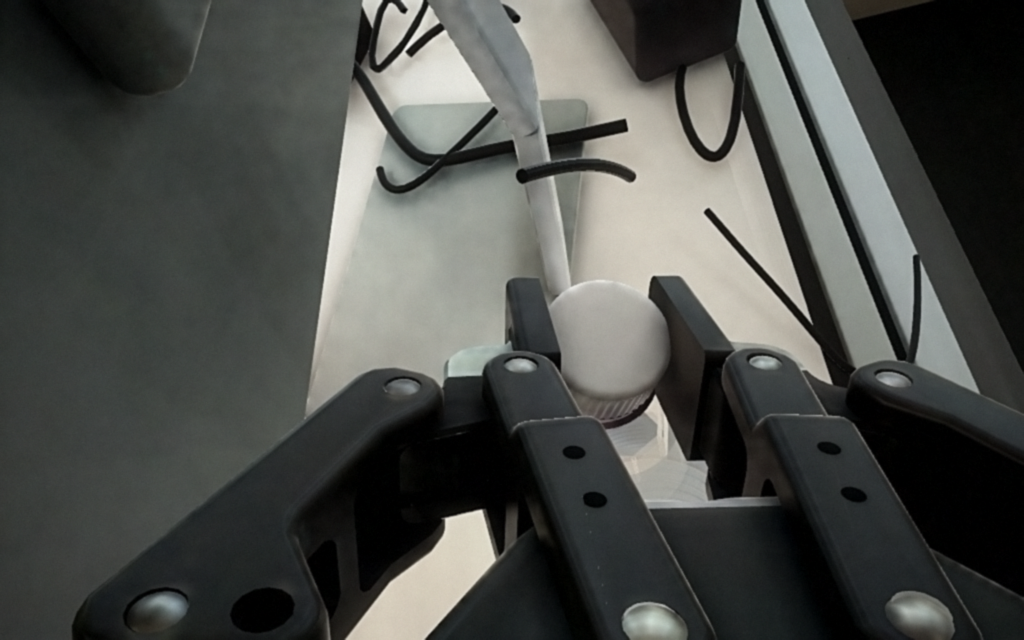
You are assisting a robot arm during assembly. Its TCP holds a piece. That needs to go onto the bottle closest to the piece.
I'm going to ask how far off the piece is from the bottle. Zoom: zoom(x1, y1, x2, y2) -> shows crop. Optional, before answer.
zoom(490, 260, 760, 530)
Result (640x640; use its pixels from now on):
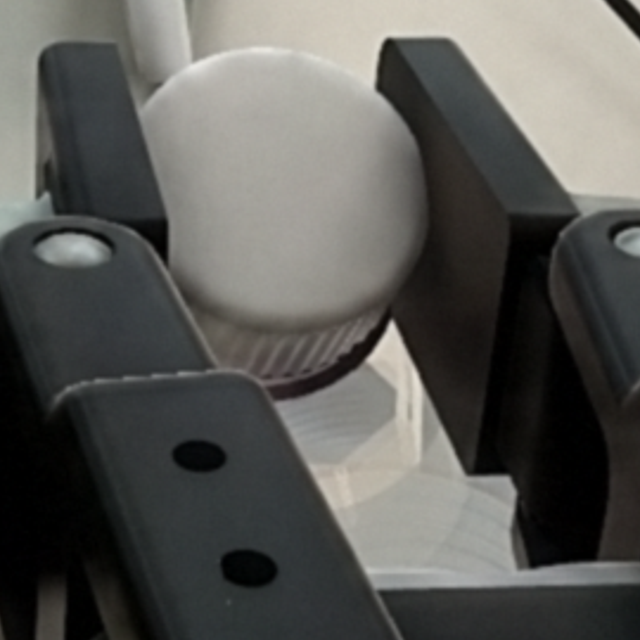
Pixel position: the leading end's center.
[244, 258]
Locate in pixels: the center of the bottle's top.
[304, 378]
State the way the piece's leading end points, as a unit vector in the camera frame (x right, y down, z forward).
[-0.08, 0.44, 0.90]
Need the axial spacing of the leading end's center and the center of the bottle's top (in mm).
18.1 mm
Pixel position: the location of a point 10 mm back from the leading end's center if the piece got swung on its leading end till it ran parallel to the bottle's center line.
[227, 203]
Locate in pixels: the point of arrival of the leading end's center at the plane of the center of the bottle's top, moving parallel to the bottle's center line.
[269, 347]
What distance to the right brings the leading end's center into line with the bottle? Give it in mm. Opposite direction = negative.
+2.4
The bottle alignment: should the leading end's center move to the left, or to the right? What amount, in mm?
right, 2.4 mm
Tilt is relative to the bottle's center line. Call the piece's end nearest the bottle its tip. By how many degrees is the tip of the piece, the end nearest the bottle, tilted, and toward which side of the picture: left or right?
16° to the left
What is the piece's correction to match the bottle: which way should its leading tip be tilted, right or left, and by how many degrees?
Right, 16 degrees
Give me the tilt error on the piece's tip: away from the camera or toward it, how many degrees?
Away from the camera, 9°
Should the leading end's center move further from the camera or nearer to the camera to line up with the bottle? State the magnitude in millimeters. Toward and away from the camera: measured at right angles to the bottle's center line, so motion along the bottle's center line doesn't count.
nearer, 4.1 mm
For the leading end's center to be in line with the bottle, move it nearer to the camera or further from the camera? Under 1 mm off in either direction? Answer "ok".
nearer
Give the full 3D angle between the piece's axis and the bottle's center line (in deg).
18°
